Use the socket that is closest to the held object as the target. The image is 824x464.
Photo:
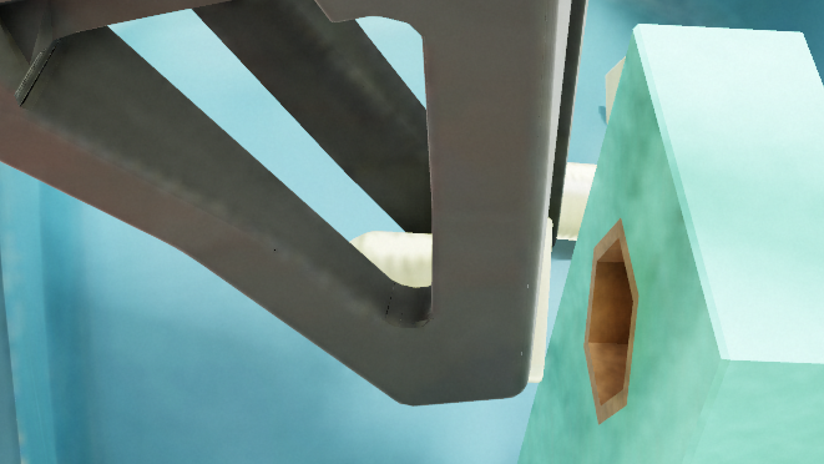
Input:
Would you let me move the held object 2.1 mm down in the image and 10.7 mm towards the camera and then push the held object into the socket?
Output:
Not yet. That move goes the wrong way. Swing the held object's back end 12° towards the camera, pivoting on its leading end. Shift the held object 2.1 mm down in the image and 10.7 mm away from the camera. Then push it straight in.
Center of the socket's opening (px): (609, 322)
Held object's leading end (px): (547, 301)
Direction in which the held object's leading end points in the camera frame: [0.99, 0.06, -0.14]
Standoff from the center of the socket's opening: 9.7 mm
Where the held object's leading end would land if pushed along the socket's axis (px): (635, 305)
